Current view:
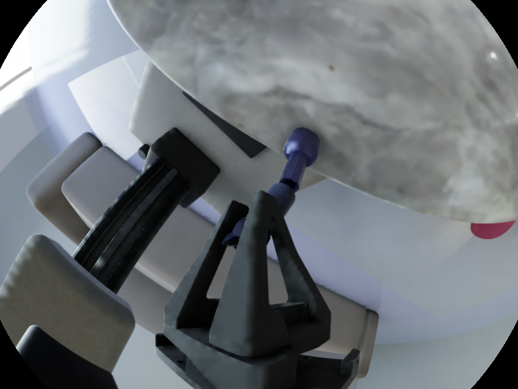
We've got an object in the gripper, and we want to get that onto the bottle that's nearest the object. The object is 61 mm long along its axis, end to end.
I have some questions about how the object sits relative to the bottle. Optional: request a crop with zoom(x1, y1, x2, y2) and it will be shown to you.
zoom(230, 140, 330, 240)
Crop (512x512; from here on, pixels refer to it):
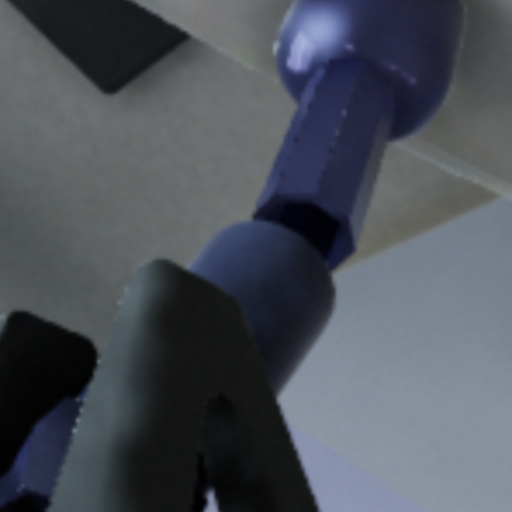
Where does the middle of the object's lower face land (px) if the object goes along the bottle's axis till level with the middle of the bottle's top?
x=285, y=238
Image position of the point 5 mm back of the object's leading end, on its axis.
x=254, y=302
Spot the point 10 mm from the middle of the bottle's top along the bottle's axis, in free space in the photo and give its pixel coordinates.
x=285, y=281
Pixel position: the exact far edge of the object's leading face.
x=245, y=335
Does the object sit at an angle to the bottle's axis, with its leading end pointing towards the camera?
no
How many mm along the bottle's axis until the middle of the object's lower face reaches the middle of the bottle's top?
9.8 mm
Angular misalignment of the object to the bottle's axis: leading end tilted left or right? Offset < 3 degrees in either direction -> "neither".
right
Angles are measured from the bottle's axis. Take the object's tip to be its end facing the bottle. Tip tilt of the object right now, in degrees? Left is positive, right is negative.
-9°
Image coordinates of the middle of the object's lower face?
x=267, y=284
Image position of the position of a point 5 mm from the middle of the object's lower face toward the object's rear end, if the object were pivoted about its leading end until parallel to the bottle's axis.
x=257, y=309
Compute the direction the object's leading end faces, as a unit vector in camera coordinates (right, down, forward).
[0.47, -0.49, 0.74]
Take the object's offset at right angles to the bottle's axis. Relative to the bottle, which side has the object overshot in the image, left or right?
Left
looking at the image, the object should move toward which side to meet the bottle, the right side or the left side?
the right side
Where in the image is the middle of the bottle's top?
x=302, y=234
